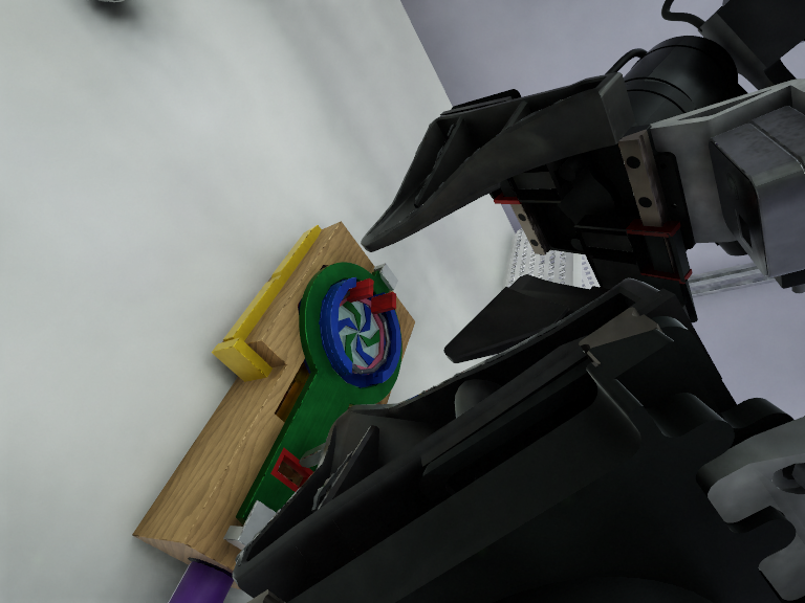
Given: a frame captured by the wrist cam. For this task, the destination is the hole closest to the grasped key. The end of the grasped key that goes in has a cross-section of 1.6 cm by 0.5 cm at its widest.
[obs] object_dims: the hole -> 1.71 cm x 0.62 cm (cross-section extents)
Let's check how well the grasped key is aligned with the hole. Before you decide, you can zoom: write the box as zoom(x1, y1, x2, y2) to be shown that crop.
zoom(240, 430, 350, 540)
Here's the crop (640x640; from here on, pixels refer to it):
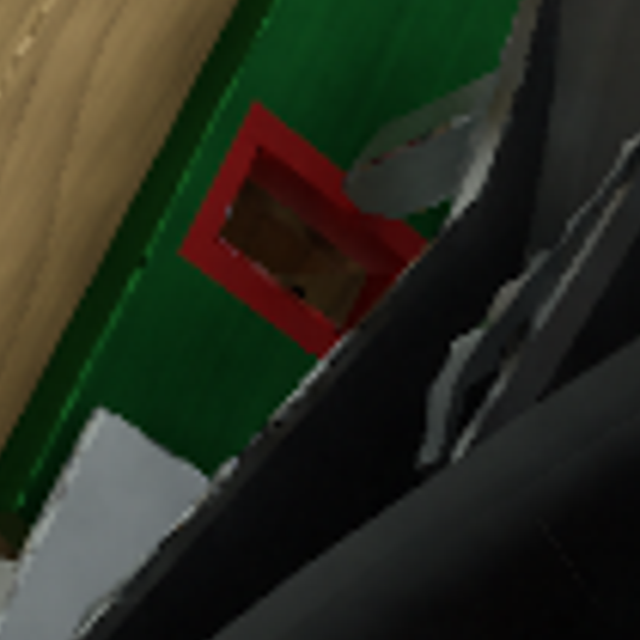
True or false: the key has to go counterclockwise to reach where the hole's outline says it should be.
True.
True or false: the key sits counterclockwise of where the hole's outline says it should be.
False.
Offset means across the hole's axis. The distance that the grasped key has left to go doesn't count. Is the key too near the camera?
No
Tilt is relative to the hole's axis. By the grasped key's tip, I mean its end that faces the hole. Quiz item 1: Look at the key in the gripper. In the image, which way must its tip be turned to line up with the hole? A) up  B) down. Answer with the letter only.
A
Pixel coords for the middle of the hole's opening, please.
[318, 253]
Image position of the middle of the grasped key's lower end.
[403, 239]
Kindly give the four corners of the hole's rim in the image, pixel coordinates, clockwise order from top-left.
[262, 153], [408, 270], [373, 352], [221, 236]
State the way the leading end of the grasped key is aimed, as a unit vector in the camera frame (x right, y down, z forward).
[-0.75, 0.48, 0.46]
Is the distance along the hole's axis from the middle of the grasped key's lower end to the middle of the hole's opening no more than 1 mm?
No
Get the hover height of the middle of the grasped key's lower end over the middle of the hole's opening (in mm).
6.5 mm
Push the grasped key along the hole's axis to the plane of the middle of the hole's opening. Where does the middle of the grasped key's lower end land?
[344, 240]
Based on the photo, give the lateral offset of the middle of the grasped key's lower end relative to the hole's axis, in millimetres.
2.6 mm
